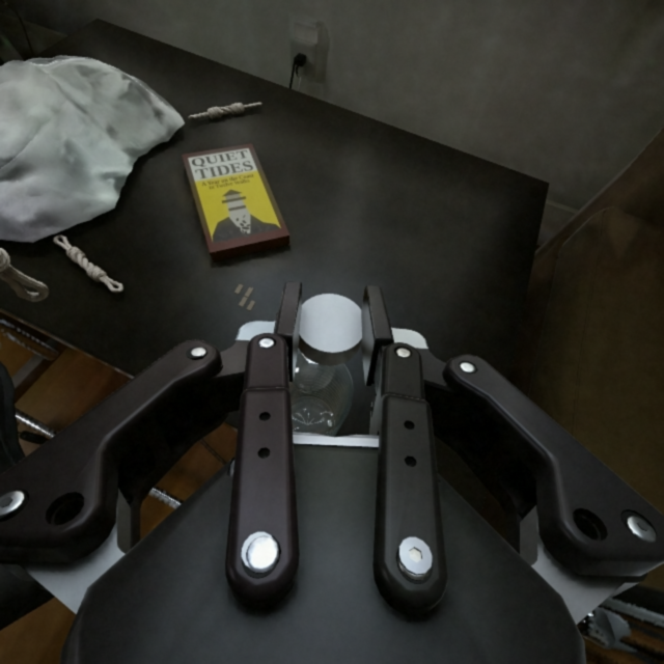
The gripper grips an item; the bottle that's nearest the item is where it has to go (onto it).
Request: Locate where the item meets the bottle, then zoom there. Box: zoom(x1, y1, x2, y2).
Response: zoom(250, 290, 410, 450)
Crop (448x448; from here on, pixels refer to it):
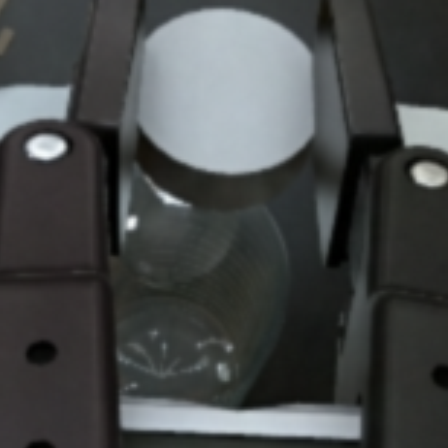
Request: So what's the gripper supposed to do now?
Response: Swing the item's tail end 7° closer to the camera, pivoting on its bottom. Move the item 6.1 mm left and 0.5 mm farther from the camera. Then guide it straight on.
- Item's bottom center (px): [220, 128]
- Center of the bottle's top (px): [176, 208]
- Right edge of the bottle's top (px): [239, 216]
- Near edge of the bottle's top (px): [168, 270]
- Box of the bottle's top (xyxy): [112, 151, 238, 270]
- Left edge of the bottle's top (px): [112, 201]
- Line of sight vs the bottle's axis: 20°
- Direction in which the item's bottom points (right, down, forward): [-0.09, 0.53, 0.84]
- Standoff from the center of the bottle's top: 41.0 mm
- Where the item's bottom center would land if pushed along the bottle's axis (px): [206, 214]
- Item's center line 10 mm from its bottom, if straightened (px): [224, 100]
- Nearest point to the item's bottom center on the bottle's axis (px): [182, 120]
